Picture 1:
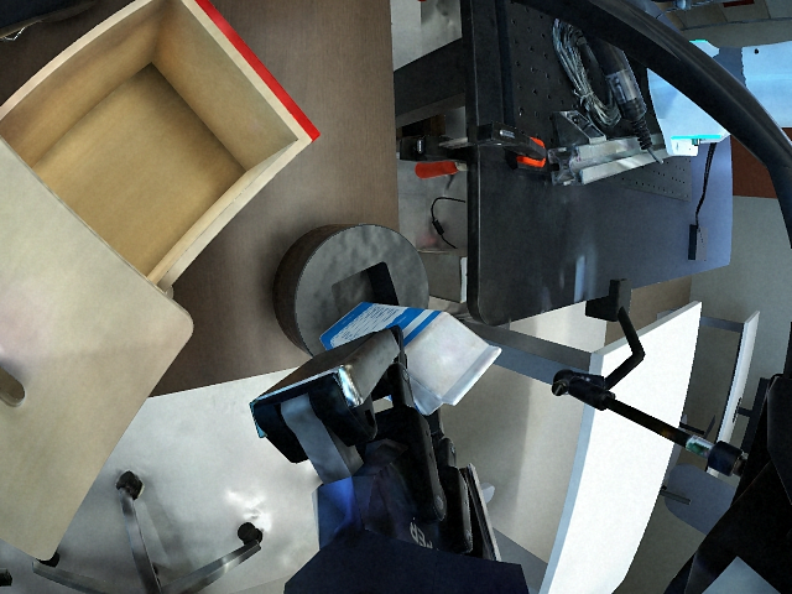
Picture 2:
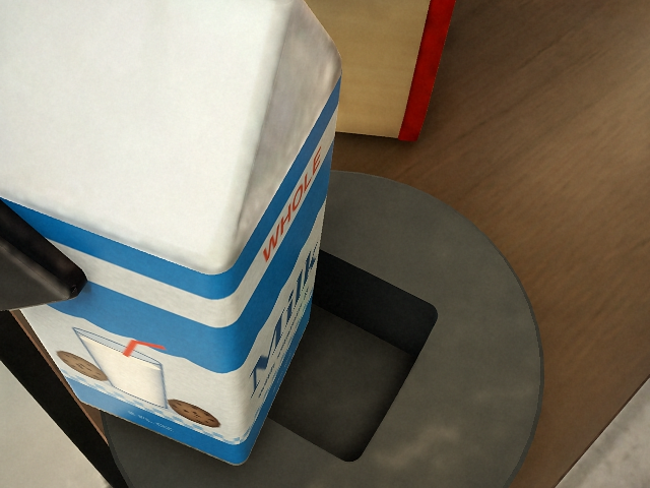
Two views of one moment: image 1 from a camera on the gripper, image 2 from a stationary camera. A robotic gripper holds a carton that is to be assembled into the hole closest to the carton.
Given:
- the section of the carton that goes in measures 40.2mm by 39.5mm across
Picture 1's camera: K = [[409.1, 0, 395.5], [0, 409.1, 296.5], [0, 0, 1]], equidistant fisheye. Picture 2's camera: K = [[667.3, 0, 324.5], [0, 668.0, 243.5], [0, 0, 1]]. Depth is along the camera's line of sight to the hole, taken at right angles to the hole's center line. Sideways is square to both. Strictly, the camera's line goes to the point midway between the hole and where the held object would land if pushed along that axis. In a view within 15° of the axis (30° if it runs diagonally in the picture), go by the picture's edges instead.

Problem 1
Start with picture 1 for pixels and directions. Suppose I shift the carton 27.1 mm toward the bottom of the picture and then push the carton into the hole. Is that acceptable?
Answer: No. That move goes the wrong way. Swing the carton's back end 6° toward the bottom of the picture, pivoting on its leading end. Roll it 10° clockwise, as seen from its back end. Shift the carton 27.1 mm toward the top of the picture. Then push it straight in.
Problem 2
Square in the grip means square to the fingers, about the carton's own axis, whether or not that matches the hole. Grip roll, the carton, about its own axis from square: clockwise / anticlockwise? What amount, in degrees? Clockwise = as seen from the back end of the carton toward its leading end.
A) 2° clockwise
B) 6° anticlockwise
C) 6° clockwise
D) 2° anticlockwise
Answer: A
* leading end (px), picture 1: [354, 341]
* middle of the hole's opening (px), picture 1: [368, 302]
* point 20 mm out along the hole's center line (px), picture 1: [384, 307]
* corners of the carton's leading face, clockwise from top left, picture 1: [317, 337], [362, 300], [388, 345], [347, 383]
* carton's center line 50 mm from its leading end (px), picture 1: [402, 354]
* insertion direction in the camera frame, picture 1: [-0.55, -0.15, 0.82]
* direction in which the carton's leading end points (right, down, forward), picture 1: [-0.60, -0.05, 0.80]
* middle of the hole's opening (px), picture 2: [319, 339]
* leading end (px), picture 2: [199, 356]
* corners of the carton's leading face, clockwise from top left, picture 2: [162, 260], [312, 316], [243, 471], [73, 400]
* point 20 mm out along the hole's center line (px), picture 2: [315, 297]
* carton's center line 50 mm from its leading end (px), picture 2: [175, 225]
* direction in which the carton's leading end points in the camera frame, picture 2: [-0.08, 0.56, 0.82]
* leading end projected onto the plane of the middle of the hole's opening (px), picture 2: [202, 363]
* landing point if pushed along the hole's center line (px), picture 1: [351, 340]
